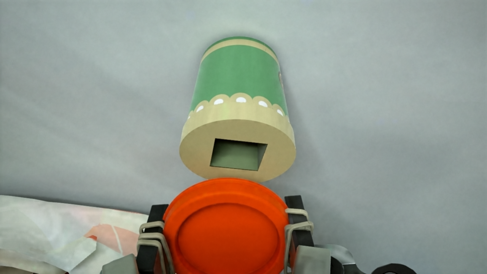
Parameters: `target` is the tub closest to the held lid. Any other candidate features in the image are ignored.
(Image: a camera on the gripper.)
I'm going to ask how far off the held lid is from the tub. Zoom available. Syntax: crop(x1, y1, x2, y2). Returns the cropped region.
crop(110, 4, 380, 274)
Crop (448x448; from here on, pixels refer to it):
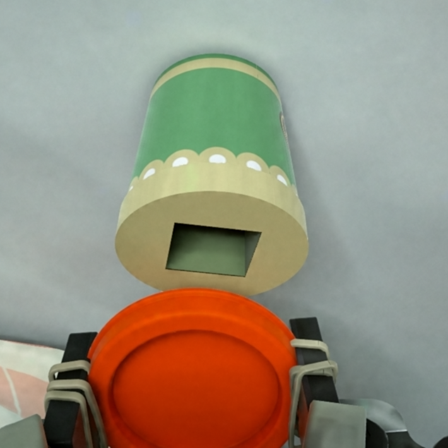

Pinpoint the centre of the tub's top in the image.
(211, 251)

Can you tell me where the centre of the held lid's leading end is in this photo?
(196, 381)

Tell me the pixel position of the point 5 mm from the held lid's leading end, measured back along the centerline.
(195, 395)

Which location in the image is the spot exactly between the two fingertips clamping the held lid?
(195, 349)

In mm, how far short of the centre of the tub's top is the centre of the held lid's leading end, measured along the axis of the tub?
27 mm

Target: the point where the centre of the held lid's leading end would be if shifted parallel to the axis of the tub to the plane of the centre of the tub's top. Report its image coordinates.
(199, 282)

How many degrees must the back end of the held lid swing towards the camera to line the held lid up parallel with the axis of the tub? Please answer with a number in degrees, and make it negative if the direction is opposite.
-27

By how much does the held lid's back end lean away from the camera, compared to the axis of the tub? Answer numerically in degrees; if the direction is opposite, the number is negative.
-27

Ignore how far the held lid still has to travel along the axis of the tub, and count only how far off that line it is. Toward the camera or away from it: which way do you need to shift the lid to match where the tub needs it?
Toward

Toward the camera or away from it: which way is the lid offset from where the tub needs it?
Away

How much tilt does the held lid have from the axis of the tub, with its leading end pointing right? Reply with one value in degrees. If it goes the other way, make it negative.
0
